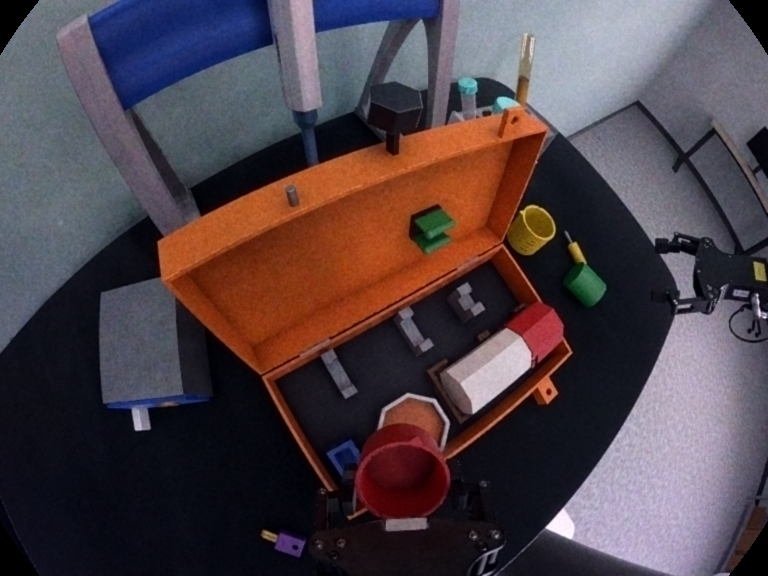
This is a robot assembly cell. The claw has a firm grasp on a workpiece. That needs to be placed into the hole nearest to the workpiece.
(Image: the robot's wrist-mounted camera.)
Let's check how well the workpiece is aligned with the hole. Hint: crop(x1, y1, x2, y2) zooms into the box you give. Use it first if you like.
crop(250, 350, 460, 560)
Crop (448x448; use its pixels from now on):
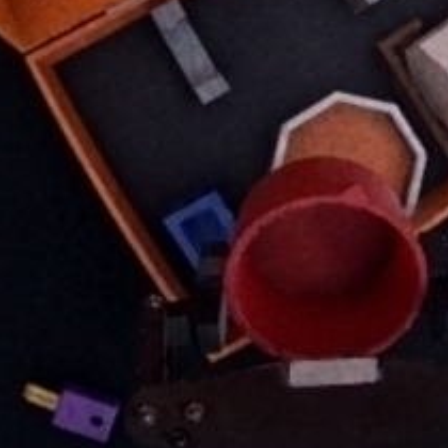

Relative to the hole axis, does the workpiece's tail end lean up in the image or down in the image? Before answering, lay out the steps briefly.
Leading end at (321, 233)
30 mm back along its center line: (324, 269)
If it were straight, that would be at (341, 252)
The difference has a component of 16.7 px down in the image
At about 3.16 px/mm, that's 16.7 / 3.16 = 5.3 mm
Its tail end leans asin(5.3 / 30) = 10° that way, so its leading end points up in the image
=> Down

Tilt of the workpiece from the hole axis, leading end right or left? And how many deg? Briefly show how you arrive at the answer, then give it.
Leading end at (321, 233)
30 mm back along its center line: (324, 269)
If it were straight, that would be at (341, 252)
The difference has a component of 15.9 px left
At about 3.39 px/mm, that's 15.9 / 3.39 = 4.7 mm
Its tail end leans asin(4.7 / 30) = 9° that way, so its leading end points right
=> Right, 9 degrees

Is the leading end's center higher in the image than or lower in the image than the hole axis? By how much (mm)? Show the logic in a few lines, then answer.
Leading end at (321, 233), hole at (349, 171)
Gap along the axis ≈ 61.7 mm
Pushed straight in, it lands at (293, 205)
Its miss has a component of 32.1 px down in the image
Scale that way ≈ 2.24 px/mm
Offset = 32.1 / 2.24 = 14.3 mm
=> Lower, 14.3 mm
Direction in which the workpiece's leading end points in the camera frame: [0.02, 0.17, 0.98]
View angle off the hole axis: 15 degrees
